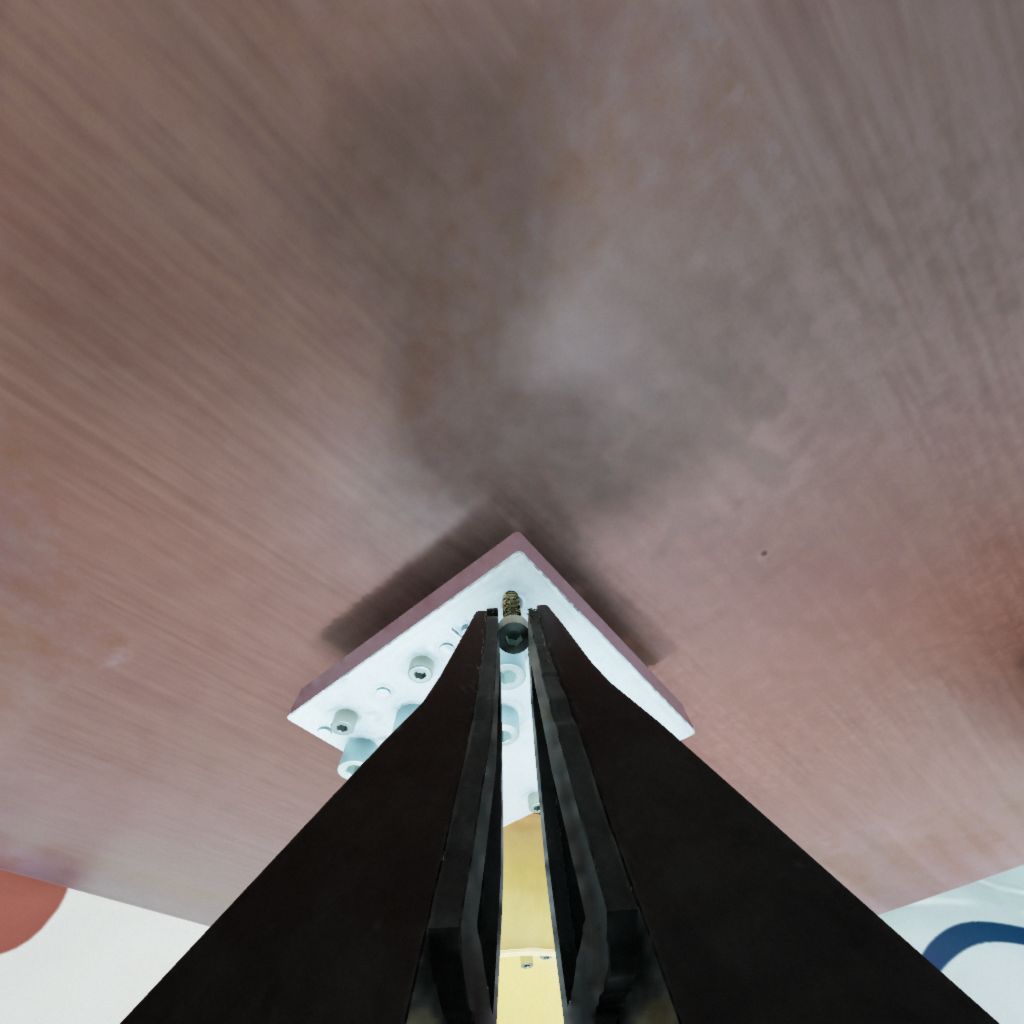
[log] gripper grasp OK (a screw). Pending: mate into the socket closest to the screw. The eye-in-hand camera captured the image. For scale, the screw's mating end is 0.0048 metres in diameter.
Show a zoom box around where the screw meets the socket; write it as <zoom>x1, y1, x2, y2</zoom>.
<zoom>440, 520, 640, 720</zoom>
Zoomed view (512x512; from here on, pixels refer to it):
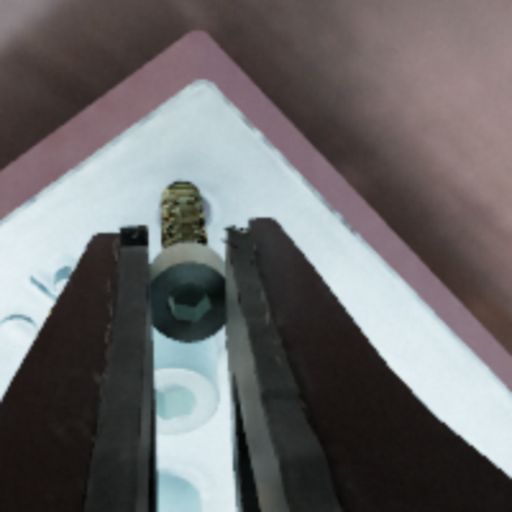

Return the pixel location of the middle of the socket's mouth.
(183, 213)

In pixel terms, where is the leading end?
(180, 195)

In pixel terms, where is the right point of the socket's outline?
(210, 212)

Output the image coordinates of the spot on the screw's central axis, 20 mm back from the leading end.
(187, 279)

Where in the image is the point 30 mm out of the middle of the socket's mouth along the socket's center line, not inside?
(195, 419)

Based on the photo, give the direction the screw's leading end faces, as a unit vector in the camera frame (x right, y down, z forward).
[-0.04, -0.19, 0.98]

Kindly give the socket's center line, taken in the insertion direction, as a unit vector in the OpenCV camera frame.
[-0.04, -0.45, 0.89]

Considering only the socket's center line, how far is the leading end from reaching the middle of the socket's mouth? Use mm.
4.0 mm

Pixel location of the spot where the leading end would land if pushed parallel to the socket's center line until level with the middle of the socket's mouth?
(179, 174)

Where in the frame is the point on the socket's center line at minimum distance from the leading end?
(185, 236)

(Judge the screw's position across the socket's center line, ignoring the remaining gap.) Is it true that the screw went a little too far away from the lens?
No

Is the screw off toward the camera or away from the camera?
toward the camera

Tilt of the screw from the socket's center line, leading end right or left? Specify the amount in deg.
Left, 1°

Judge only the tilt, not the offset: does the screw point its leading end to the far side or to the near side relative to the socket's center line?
Far side

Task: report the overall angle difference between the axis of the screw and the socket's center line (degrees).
16°
